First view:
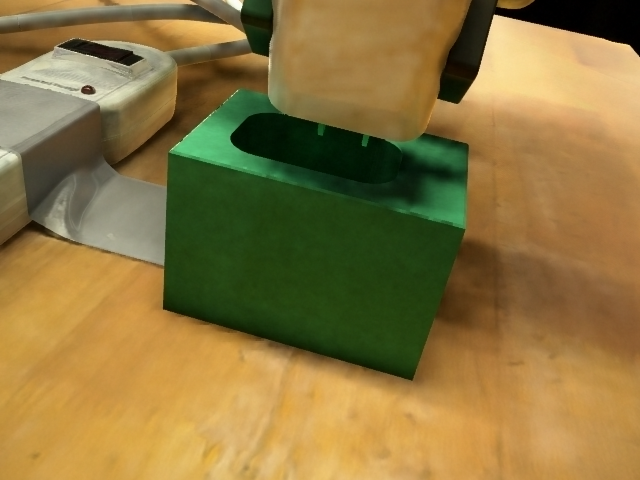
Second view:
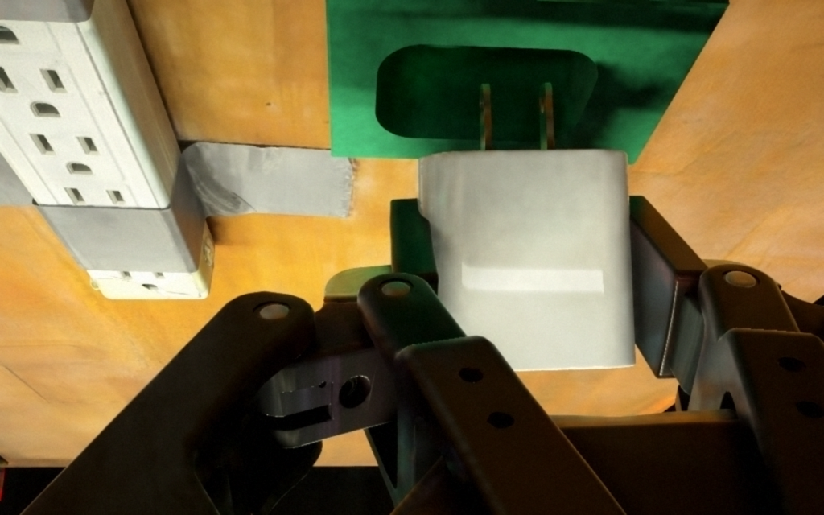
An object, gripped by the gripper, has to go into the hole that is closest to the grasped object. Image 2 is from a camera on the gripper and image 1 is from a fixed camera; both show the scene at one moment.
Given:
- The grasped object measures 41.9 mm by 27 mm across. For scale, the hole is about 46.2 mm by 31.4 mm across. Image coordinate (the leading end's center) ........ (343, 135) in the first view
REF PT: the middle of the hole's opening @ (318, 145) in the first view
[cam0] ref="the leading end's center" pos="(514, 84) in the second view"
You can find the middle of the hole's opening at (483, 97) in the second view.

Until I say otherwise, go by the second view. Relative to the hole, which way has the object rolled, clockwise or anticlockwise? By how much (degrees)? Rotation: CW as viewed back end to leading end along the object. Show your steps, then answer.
Across its leading end, its midline runs from (480, 85) to (548, 84)
Matched to the hole, that would run from (481, 84) to (548, 84)
So it's rolled about 2° anticlockwise
Final answer: Anticlockwise, 2 degrees
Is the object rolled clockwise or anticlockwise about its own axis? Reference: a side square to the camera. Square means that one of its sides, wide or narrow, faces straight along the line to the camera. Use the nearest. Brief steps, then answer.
Across its leading end, its midline runs from (480, 85) to (548, 84)
Square to the camera, that would run from (480, 86) to (549, 82)
So it's rolled about 11° clockwise
Final answer: Clockwise
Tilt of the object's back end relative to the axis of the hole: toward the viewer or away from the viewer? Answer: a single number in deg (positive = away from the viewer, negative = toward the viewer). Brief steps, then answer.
If it were straight, the object would be seen about 51° from end-on
It's seen about 75° from end-on
Its back end leans 75 - 51 = 24° away from the viewer, so its leading end points toward the viewer
Final answer: +24
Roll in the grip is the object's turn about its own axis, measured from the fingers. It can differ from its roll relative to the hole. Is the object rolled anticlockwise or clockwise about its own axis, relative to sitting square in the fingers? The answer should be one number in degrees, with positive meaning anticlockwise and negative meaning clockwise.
+1
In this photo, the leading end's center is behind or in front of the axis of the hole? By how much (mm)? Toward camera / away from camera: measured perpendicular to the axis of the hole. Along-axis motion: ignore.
In front, 5.2 mm
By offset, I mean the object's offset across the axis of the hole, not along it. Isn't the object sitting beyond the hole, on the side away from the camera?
No
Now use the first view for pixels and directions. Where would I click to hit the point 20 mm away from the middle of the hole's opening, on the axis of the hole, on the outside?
(331, 75)
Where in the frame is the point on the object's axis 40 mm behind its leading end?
(366, 15)
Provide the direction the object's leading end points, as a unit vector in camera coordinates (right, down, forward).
[-0.10, 0.55, 0.83]
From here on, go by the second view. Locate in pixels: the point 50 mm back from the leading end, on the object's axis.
(522, 326)
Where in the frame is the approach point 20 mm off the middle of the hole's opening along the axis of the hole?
(489, 175)
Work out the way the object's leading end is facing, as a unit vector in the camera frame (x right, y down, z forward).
[-0.03, -1.00, 0.05]
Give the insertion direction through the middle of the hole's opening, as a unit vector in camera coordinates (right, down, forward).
[-0.02, -0.89, 0.45]
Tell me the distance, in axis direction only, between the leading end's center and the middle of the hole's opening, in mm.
1.7 mm
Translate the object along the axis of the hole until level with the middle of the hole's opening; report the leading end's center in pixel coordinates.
(514, 78)
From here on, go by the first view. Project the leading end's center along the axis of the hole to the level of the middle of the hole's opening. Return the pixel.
(342, 141)
